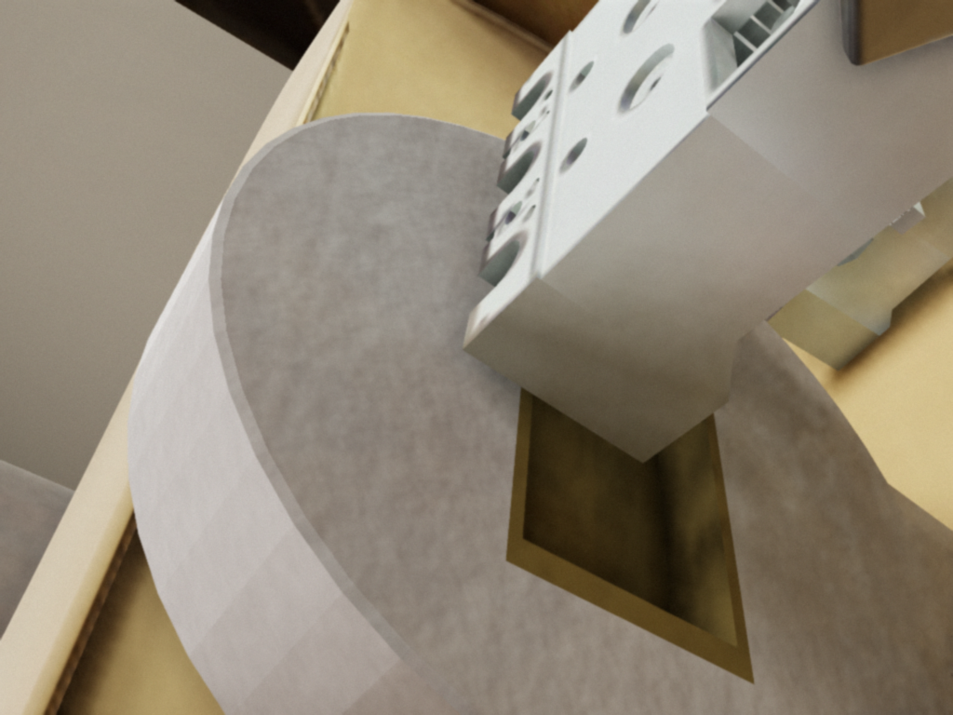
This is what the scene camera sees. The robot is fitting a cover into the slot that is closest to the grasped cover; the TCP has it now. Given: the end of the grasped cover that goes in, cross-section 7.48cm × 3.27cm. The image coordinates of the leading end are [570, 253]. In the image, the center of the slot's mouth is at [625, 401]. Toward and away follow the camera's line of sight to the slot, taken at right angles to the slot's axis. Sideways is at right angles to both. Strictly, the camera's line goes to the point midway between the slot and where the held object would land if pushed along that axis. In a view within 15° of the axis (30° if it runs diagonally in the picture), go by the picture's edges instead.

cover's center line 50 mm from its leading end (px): [800, 31]
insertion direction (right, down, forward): [-0.53, 0.64, 0.56]
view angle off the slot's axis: 60.1°
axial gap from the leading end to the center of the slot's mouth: 5.3 mm
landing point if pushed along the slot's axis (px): [552, 275]
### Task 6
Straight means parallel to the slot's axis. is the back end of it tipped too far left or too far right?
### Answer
right
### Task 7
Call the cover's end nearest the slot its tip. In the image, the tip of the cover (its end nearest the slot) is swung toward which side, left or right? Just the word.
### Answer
left
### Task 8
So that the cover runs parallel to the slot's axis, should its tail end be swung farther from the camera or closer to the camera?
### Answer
farther
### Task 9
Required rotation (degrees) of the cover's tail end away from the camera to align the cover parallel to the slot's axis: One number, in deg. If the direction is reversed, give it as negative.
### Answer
2.4
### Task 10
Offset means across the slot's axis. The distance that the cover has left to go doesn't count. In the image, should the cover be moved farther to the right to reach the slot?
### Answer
Yes
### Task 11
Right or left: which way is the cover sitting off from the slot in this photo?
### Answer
left
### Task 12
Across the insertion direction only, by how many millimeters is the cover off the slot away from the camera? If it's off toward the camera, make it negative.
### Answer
+15.1 mm
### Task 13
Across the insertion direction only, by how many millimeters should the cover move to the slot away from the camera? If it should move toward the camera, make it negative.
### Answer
-15.1 mm
